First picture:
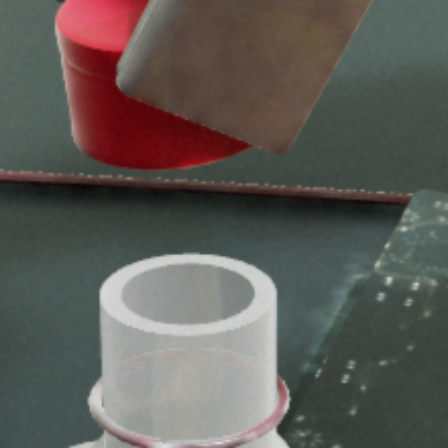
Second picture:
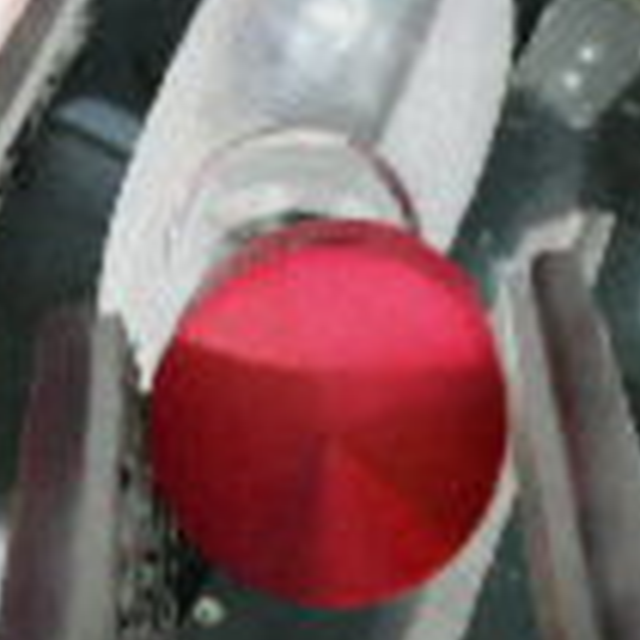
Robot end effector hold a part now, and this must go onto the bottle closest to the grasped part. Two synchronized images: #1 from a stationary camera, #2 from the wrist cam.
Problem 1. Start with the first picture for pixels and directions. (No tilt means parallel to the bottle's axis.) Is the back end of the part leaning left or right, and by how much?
Left, 7.4°
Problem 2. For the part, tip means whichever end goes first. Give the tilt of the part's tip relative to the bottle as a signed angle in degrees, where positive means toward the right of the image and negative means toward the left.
+7.4°
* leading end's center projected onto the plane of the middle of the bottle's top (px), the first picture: (183, 278)
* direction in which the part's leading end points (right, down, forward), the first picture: [0.10, 0.88, 0.46]
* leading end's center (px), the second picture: (335, 384)
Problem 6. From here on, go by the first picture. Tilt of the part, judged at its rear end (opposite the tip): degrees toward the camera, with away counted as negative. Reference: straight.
2.2°
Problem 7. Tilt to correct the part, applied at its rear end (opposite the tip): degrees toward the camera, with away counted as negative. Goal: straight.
-2.2°
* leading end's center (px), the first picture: (181, 119)
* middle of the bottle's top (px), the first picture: (188, 293)
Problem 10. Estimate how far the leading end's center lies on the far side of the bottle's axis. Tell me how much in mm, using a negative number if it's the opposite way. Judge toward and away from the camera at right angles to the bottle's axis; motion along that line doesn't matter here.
+4.8
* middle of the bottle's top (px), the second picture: (290, 298)
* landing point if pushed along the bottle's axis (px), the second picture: (337, 300)
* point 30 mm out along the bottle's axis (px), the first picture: (185, 99)
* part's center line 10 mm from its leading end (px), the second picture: (332, 409)
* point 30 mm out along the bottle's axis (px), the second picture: (279, 401)
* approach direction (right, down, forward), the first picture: [-0.02, 0.91, 0.42]
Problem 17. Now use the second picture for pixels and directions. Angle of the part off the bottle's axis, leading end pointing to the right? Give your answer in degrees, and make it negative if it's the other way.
+1.3
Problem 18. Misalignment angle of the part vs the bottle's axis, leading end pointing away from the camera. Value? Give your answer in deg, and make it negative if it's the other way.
+7.7
